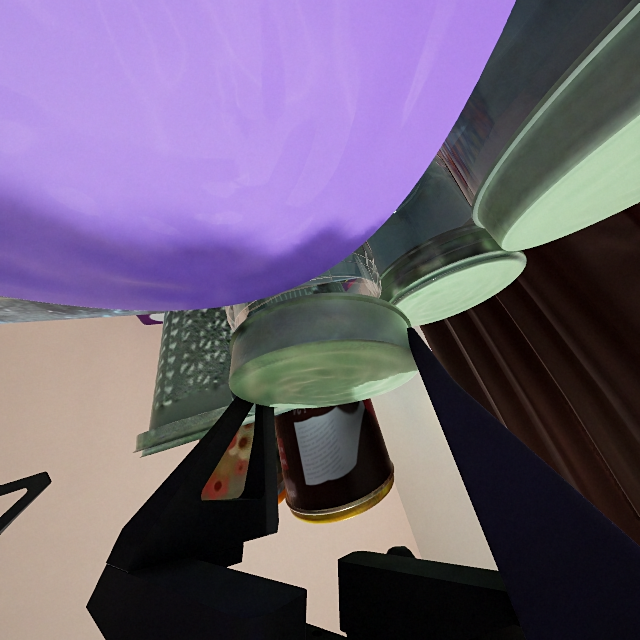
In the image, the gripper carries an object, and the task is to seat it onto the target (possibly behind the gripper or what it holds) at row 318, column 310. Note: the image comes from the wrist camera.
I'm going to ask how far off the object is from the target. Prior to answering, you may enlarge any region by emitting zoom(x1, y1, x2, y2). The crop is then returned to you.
zoom(170, 140, 470, 440)
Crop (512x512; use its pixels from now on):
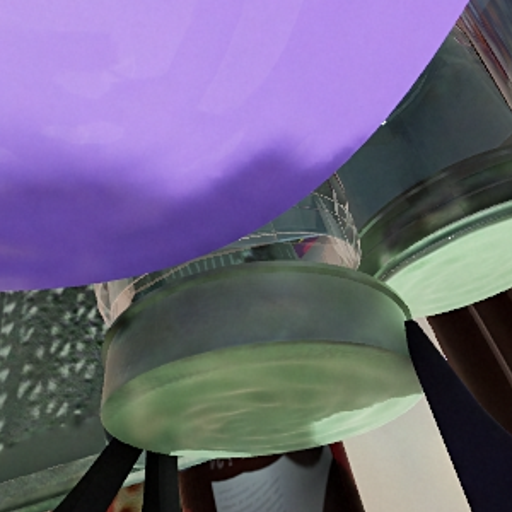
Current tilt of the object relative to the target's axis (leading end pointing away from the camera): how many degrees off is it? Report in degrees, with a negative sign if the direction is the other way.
+17.7
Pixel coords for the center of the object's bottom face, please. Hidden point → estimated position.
(260,363)
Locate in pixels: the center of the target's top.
(239,304)
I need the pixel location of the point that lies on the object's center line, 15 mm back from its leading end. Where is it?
(265,407)
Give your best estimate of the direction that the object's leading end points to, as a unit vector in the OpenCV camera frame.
[-0.10, -0.80, 0.59]
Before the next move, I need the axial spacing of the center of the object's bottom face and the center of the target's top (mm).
22.2 mm
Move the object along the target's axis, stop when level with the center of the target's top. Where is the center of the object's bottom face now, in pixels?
(243,302)
